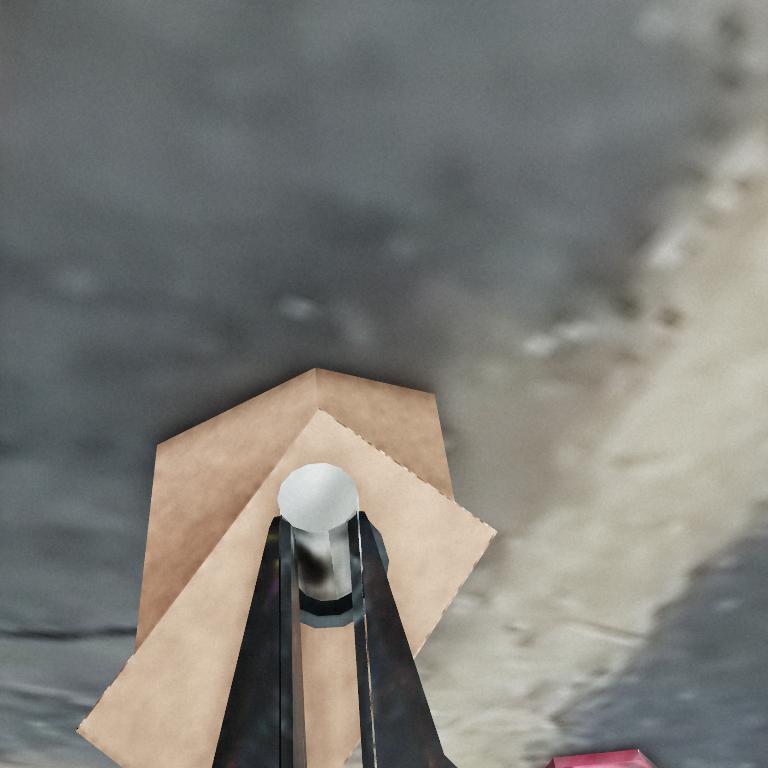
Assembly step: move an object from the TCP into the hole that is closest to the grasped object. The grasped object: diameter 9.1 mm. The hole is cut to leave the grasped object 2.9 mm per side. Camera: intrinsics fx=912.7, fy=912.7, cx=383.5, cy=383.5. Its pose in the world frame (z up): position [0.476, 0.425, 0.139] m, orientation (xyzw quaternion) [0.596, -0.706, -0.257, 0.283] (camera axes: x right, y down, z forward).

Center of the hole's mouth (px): (326, 564)
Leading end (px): (328, 568)
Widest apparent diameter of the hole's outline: 104 px
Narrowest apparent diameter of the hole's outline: 100 px
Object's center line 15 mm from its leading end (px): (319, 508)
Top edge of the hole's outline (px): (327, 513)
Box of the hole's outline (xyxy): [276, 514, 376, 616]
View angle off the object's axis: 27.1°
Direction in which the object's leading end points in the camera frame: [0.02, 0.62, 0.79]
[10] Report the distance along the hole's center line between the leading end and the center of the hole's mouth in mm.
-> Hard to tell when looking along the axis: probably 13 to 27 mm. A look from the side would help.
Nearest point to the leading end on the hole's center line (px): (326, 551)
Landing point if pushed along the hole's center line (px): (328, 579)
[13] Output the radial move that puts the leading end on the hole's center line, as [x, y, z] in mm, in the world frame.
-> [1.1, 0.0, -2.0]
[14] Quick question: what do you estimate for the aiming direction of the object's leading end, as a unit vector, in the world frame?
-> [-0.99, 0.10, -0.12]
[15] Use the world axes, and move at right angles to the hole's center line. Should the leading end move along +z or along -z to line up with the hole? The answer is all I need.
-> -z
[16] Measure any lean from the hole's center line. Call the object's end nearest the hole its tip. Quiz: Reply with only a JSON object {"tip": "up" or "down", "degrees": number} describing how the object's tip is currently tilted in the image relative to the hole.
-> {"tip": "down", "degrees": 21.3}
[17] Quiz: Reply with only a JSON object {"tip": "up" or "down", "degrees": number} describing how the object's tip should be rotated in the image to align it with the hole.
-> {"tip": "up", "degrees": 21.3}
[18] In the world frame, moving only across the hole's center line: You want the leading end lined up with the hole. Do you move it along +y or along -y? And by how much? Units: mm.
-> 0.0 mm
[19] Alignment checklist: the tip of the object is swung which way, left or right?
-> right
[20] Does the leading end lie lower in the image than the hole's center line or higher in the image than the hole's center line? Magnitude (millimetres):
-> Lower, 2.2 mm
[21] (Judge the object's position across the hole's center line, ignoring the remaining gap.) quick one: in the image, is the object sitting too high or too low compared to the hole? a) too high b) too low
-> b
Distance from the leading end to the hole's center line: 2.2 mm
